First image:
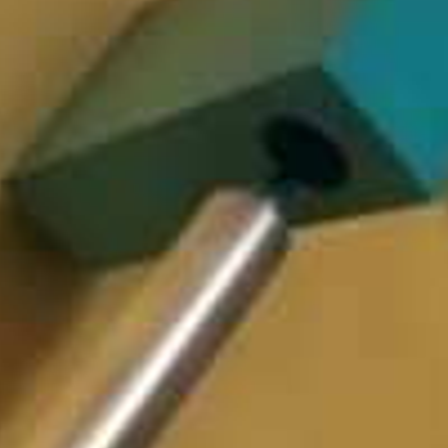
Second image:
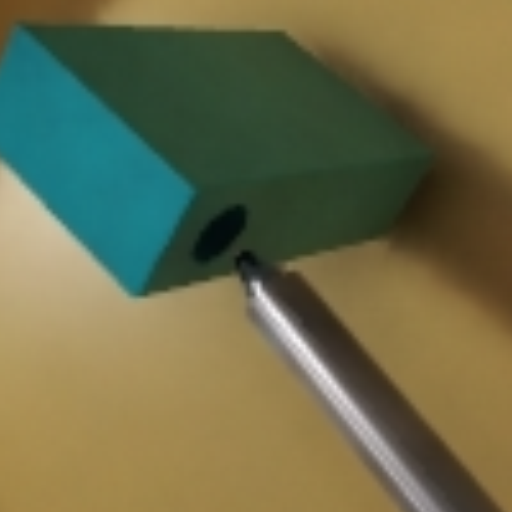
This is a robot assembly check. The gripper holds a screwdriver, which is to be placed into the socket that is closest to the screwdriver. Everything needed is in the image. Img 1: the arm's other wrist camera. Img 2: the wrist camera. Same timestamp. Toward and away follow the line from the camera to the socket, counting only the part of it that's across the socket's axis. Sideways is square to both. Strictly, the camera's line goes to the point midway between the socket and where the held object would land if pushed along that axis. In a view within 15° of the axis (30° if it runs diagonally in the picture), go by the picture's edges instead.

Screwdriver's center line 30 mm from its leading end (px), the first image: [118, 404]
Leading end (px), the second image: [239, 253]
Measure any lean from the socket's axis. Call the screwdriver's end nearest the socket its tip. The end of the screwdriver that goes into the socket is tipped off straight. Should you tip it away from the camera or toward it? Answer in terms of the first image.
toward
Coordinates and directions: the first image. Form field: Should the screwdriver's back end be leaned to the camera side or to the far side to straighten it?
The back end should be leaned 7° to the far side.
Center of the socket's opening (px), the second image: [220, 234]
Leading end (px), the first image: [284, 177]
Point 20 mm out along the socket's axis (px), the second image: [334, 344]
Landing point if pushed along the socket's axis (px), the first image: [300, 153]
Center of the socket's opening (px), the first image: [304, 154]
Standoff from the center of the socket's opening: 0.003 m
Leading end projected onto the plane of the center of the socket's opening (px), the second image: [221, 235]
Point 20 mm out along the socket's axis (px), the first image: [198, 307]
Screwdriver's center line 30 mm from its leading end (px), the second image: [398, 445]
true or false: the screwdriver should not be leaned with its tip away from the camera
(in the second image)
true
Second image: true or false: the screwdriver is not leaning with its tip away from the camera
false
